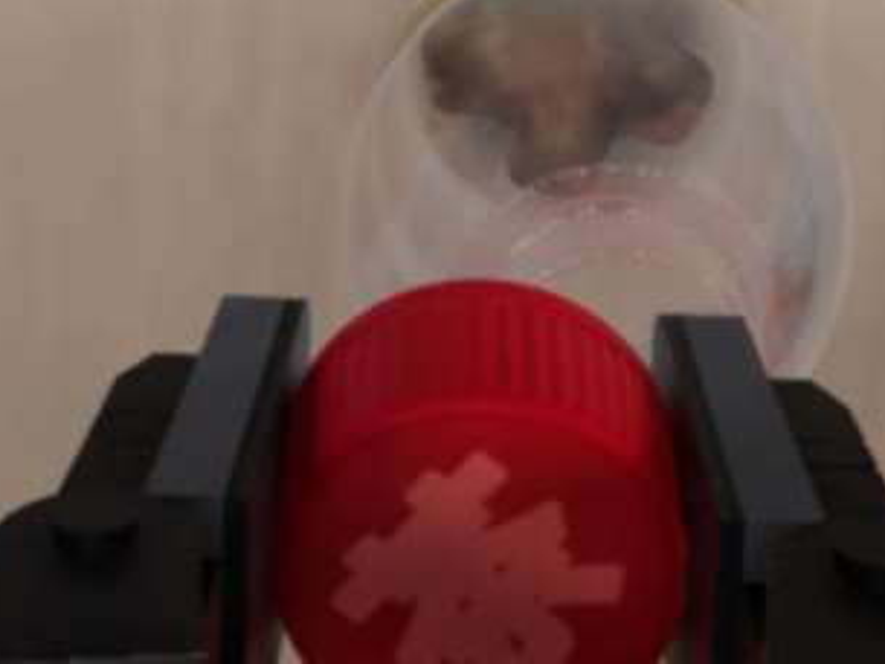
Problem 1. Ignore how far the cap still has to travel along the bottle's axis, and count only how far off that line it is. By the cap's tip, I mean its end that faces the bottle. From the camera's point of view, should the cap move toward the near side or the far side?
Toward the far side.

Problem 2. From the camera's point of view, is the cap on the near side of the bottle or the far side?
The near side.

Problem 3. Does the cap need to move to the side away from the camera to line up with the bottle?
Yes

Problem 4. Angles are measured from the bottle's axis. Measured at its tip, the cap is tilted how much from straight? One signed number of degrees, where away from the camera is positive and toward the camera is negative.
-13°

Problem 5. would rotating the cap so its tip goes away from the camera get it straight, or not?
yes

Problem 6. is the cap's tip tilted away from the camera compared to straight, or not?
no

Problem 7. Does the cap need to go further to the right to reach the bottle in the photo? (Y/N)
Y

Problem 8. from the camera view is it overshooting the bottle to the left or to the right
to the left

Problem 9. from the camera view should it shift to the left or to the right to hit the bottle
to the right
